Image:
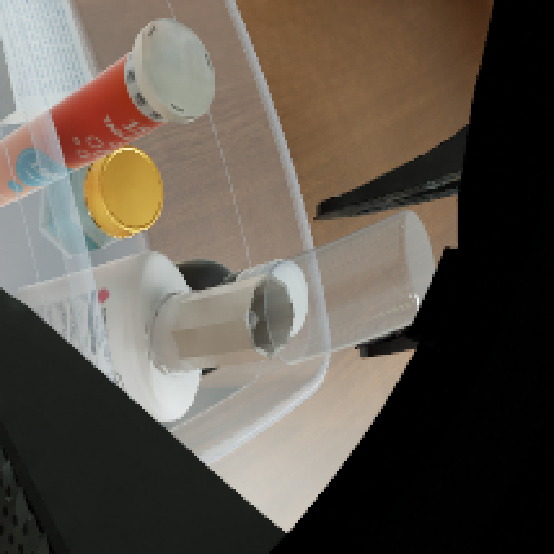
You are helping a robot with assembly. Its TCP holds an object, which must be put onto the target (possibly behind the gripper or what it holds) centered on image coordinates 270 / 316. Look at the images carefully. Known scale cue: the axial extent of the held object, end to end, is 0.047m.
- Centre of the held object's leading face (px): [288, 312]
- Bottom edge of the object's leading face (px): [295, 365]
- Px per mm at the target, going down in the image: 3.3
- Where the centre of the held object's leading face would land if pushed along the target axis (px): [275, 315]
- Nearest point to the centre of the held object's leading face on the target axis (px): [284, 313]

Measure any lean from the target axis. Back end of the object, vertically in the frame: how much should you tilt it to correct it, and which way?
5°, down

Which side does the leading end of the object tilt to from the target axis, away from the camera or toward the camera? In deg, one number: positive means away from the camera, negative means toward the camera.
-11

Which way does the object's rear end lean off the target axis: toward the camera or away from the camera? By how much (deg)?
Away, 11°

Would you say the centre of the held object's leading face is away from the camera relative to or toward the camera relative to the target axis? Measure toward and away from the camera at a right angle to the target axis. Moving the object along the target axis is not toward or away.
Away

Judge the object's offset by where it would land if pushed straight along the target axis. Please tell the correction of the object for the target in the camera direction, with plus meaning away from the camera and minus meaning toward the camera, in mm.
-2.4 mm
